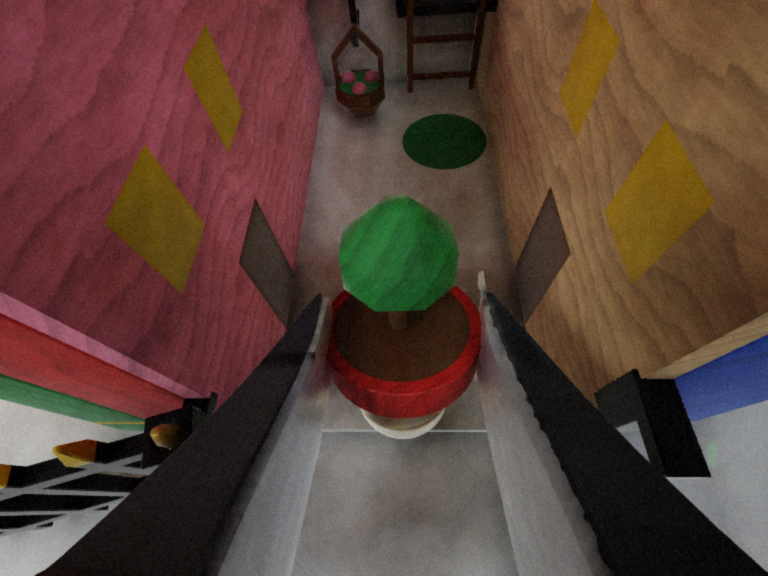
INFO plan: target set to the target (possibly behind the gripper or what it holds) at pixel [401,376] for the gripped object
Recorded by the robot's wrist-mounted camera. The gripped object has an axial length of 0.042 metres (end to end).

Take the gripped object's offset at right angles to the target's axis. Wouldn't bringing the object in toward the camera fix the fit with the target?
Yes
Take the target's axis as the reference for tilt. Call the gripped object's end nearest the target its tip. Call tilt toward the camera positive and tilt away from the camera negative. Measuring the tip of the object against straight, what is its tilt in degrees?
+16°
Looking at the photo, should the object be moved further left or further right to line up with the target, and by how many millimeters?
Further left, 0.7 mm
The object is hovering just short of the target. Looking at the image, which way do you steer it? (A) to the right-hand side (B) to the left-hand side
B
